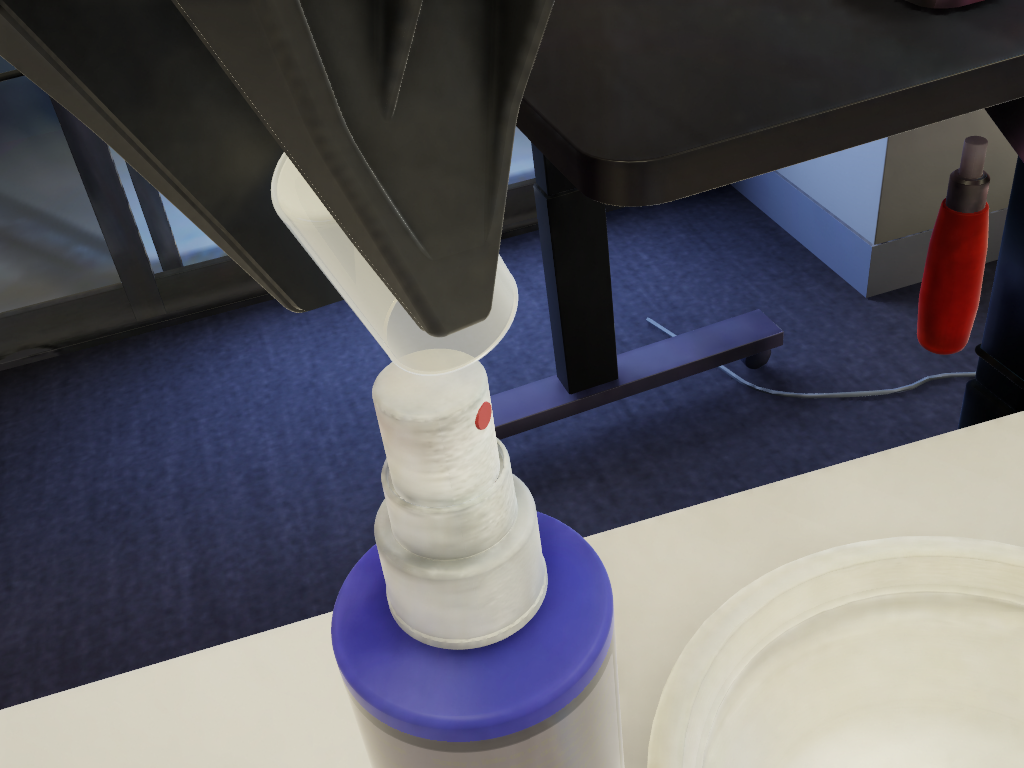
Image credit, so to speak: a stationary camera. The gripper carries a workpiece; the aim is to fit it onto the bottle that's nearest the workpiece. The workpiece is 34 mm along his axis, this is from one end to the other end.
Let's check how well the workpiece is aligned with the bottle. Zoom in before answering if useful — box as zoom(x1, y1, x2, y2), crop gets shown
zoom(290, 200, 610, 520)
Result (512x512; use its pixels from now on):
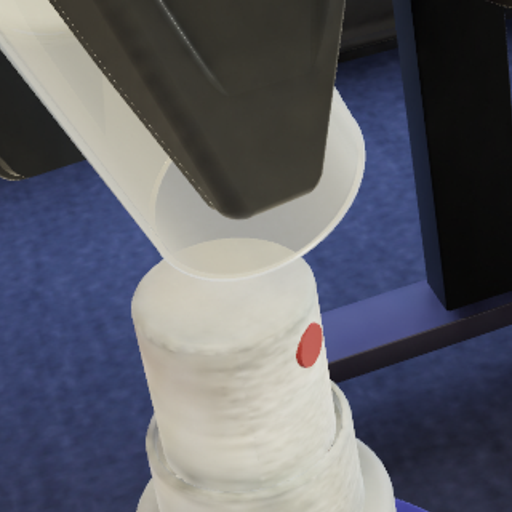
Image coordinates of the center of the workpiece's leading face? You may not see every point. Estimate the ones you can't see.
(255, 183)
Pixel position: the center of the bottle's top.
(222, 288)
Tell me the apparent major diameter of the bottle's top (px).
186
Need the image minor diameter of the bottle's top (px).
110
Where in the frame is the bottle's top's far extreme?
(213, 235)
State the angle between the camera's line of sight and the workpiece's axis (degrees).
45.2
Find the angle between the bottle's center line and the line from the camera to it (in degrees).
53.7
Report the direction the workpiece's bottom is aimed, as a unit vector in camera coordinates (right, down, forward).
[0.36, 0.54, 0.77]
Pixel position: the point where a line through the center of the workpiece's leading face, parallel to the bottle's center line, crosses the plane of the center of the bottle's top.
(264, 236)
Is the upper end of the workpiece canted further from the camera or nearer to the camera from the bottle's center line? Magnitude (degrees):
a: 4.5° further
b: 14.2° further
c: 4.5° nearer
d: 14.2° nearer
d
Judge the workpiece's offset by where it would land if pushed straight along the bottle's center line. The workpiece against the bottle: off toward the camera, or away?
away
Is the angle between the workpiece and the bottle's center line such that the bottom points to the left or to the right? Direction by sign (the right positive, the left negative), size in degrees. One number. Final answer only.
+17.3
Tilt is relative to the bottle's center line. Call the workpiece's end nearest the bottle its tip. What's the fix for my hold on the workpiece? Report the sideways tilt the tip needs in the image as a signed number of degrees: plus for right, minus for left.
-17.3°
